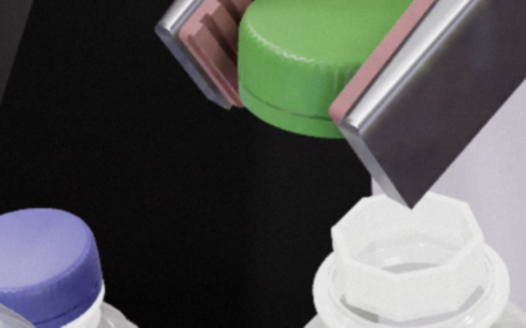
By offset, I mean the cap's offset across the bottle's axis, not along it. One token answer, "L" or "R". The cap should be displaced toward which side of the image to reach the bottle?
R
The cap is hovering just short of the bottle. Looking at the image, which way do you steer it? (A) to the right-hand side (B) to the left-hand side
A
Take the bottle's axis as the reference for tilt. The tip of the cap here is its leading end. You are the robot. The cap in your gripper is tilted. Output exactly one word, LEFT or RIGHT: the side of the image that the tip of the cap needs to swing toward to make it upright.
RIGHT
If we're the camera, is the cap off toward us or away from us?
toward us
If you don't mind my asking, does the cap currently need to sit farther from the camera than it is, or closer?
farther
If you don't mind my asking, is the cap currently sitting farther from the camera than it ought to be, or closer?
closer
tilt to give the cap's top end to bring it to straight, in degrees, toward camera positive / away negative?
+3°
